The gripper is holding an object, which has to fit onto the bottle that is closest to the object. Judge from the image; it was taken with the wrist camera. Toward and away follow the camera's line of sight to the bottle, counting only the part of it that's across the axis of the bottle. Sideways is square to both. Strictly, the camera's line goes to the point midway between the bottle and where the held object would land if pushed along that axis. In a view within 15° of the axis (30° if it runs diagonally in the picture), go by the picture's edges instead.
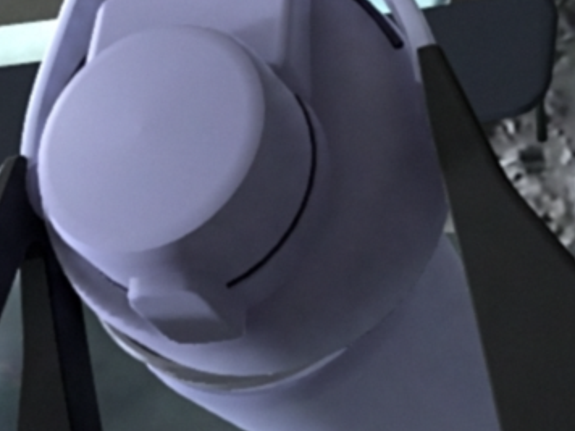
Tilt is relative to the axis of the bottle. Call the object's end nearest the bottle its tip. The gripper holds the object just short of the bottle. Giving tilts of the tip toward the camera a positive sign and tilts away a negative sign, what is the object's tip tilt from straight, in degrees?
-5°

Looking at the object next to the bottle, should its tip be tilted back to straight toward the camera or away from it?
Its tip should be tilted back toward the camera.

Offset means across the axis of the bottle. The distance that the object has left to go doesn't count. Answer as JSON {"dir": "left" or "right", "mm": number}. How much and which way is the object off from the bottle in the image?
{"dir": "right", "mm": 8.5}

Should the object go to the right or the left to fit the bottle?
It should go to the left.

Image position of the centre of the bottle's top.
[225, 213]

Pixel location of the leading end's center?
[262, 187]

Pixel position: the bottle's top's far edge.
[146, 123]

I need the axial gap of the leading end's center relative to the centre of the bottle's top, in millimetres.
6.0 mm

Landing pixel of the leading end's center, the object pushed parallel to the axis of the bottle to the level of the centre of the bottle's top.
[275, 202]

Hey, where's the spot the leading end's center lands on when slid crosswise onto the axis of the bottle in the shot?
[210, 199]

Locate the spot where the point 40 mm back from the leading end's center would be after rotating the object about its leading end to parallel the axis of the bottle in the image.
[154, 59]
